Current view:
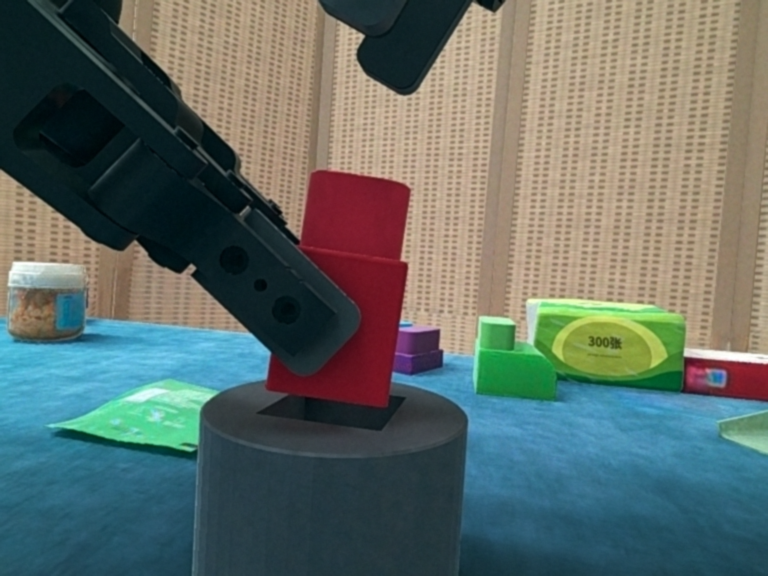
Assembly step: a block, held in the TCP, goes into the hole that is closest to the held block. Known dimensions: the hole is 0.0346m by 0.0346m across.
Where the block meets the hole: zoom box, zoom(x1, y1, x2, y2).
zoom(160, 110, 520, 470)
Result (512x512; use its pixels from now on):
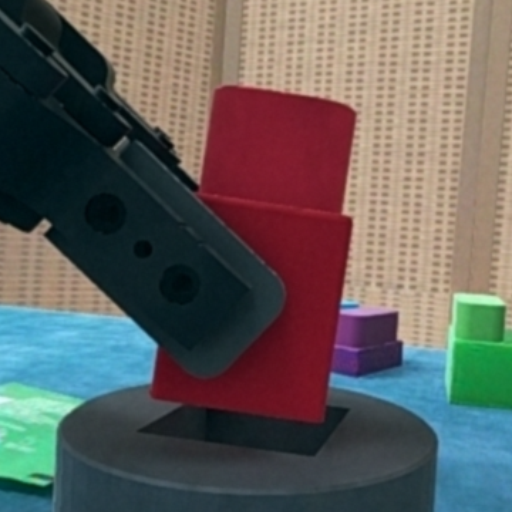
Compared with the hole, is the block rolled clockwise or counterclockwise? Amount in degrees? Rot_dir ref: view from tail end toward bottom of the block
Counterclockwise, 14°
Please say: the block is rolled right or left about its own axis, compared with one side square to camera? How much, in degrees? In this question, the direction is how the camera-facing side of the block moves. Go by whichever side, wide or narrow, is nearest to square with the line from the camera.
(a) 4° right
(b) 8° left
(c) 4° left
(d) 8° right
c
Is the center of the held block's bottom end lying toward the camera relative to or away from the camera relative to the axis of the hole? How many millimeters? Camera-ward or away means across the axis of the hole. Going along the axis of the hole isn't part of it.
Toward, 3 mm
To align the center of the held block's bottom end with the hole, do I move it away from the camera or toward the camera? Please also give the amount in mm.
Away, 3 mm
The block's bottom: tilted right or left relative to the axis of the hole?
Left
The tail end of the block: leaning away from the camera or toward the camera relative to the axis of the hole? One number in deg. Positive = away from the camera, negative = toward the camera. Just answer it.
1
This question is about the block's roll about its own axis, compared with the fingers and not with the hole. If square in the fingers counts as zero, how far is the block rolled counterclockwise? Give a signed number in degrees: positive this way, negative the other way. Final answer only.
-1
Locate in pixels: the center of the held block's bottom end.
[244, 392]
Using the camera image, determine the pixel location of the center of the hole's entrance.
[253, 419]
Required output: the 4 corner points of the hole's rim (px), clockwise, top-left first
[134, 431], [207, 391], [351, 408], [314, 456]
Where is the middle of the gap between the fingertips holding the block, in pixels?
[233, 301]
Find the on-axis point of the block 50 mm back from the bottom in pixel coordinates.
[281, 145]
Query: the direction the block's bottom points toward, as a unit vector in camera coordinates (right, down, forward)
[-0.15, 0.99, 0.01]
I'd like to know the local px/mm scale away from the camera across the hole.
1.4
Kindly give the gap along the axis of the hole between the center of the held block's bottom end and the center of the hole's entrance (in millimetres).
6 mm
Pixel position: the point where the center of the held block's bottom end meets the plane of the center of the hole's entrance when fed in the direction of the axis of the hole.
[242, 422]
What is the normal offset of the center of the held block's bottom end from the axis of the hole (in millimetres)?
4 mm
